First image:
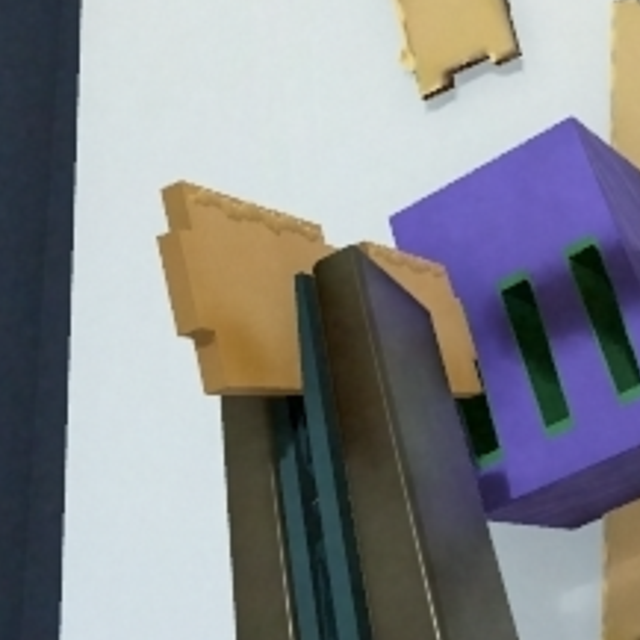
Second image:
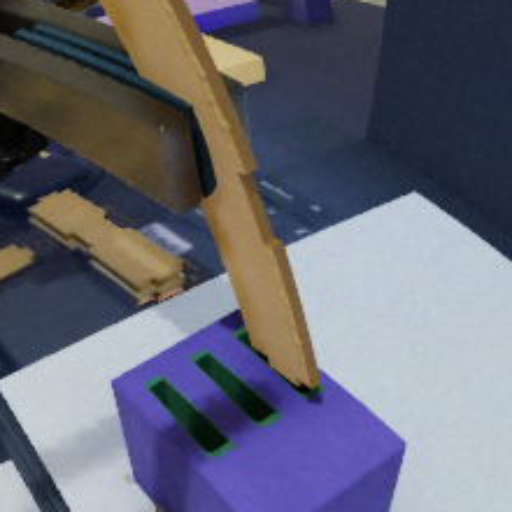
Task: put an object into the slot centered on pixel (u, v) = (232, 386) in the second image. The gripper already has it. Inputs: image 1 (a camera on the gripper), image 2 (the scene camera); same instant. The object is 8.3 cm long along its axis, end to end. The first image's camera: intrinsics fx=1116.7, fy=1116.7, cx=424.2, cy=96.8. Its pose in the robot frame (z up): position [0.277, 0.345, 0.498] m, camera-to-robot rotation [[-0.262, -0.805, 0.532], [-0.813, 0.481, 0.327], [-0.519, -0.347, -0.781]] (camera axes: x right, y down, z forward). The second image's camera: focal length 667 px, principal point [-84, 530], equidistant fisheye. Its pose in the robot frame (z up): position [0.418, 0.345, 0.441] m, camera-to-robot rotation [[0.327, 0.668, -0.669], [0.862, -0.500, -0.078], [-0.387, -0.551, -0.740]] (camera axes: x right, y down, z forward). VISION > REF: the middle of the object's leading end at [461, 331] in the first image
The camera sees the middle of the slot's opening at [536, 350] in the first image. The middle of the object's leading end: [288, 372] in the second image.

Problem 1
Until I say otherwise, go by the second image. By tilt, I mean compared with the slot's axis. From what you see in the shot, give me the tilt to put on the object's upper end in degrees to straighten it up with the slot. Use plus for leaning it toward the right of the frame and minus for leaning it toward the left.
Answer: 13°

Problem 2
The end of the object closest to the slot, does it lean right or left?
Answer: It leans right.

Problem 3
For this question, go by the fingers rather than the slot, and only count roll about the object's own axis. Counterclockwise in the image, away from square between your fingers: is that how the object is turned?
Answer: No

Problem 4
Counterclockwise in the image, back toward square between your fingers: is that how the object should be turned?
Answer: Yes

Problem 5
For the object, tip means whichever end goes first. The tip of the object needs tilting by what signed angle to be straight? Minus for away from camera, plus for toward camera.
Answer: -4°

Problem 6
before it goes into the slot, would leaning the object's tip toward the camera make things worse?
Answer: yes
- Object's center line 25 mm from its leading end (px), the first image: [404, 321]
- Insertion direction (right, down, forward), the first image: [0.52, 0.35, 0.78]
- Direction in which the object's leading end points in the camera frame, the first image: [0.35, 0.24, 0.90]
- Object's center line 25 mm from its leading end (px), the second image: [257, 272]
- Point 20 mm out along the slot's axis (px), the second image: [225, 313]
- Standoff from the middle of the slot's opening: 3 mm
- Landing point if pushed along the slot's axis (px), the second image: [288, 384]
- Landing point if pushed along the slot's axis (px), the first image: [471, 334]

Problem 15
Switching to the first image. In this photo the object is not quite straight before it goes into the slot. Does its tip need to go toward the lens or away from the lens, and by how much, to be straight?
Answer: Toward the lens, 13°

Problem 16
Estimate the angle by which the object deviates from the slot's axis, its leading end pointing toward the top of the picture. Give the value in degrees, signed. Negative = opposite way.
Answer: +3

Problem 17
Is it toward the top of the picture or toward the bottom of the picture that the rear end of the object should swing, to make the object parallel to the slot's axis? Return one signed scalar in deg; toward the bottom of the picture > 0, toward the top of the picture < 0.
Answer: -3
